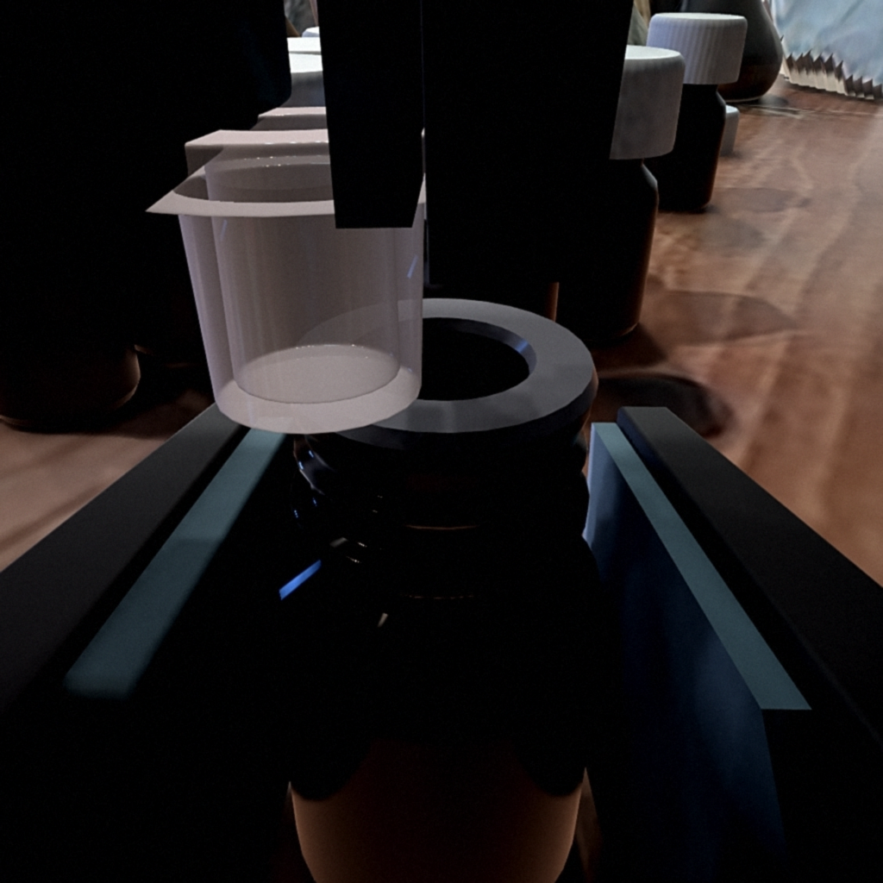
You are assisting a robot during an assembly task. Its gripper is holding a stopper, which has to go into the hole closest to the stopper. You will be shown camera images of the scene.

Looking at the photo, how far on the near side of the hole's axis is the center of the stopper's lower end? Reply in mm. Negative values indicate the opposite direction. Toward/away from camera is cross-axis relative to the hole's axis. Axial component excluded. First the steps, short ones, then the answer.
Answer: Leading end at (320, 391), hole at (441, 355)
Gap along the axis ≈ 2.6 mm
Pushed straight in, it lands at (323, 435)
Its miss has a component of 77.3 px to the near side
Scale that way ≈ 8.42 px/mm
Offset = 77.3 / 8.42 = 9.2 mm
Answer: 9.2
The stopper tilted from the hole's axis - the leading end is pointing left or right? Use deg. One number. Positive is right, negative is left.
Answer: 1
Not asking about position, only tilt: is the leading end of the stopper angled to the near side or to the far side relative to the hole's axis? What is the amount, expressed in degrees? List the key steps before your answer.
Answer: If it were straight, the stopper would be seen about 62° from end-on
It's seen about 68° from end-on
Its tail end leans 68 - 62 = 6° to the far side, so its leading end points to the near side
Answer: Near side, 6°
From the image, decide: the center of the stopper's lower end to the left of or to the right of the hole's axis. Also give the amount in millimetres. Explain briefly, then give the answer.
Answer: Leading end at (320, 391), hole at (441, 355)
Gap along the axis ≈ 2.6 mm
Pushed straight in, it lands at (323, 435)
Its miss has a component of 119.3 px left
Scale that way ≈ 17.85 px/mm
Offset = 119.3 / 17.85 = 6.7 mm
Answer: Left, 6.7 mm
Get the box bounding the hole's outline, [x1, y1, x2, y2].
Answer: [352, 319, 531, 398]
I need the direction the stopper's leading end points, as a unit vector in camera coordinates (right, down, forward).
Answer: [0.02, 0.89, 0.45]
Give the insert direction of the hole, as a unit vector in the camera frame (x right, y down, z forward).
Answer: [-0.01, 0.85, 0.53]
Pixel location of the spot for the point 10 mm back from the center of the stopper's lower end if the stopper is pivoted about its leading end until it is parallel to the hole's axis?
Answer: (304, 184)
